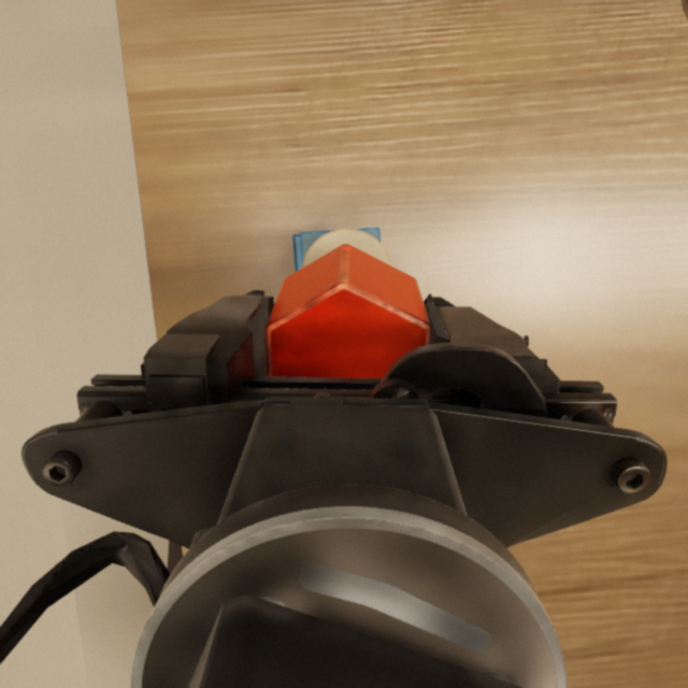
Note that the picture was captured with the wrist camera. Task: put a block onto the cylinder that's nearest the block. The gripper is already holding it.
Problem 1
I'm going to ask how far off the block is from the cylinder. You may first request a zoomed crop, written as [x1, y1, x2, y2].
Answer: [240, 150, 510, 420]
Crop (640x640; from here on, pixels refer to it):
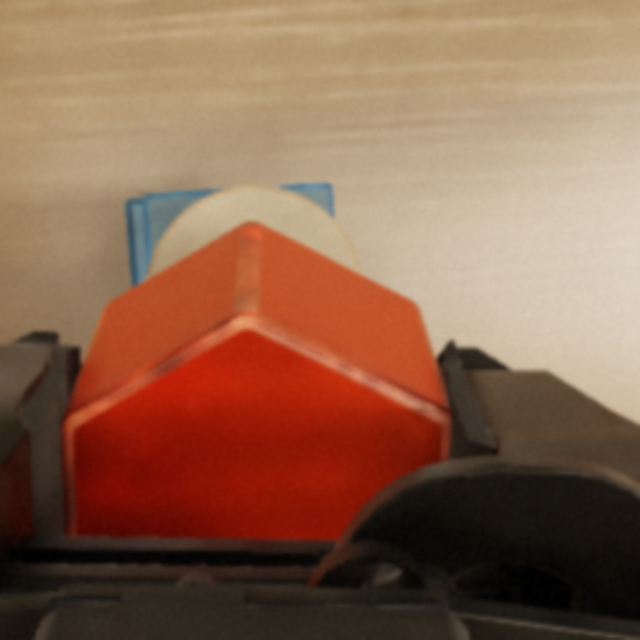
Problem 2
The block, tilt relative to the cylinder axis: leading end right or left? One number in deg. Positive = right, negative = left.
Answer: 4
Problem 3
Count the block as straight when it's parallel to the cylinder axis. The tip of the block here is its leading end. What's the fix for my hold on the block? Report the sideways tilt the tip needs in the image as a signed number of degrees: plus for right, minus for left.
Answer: -4°
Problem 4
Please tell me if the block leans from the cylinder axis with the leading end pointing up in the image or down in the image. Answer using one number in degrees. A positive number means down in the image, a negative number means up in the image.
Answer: -13
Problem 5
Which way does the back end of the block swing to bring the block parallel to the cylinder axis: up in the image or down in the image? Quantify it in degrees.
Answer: 13 degrees up
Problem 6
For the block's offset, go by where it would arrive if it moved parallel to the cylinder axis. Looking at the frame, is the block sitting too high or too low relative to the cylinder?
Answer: Too low
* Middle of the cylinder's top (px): (254,297)
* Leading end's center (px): (259,389)
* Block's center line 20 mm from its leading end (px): (256,449)
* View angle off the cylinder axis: 4 degrees
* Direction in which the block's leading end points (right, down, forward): [0.03, -0.37, 0.93]
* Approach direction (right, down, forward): [-0.04, -0.16, 0.99]
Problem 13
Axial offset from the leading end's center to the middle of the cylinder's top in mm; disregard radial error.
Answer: Unclear when looking along the axis: about 8 to 28 mm. A look from the side would settle it.
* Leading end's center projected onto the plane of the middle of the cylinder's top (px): (253,376)
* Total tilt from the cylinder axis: 13 degrees
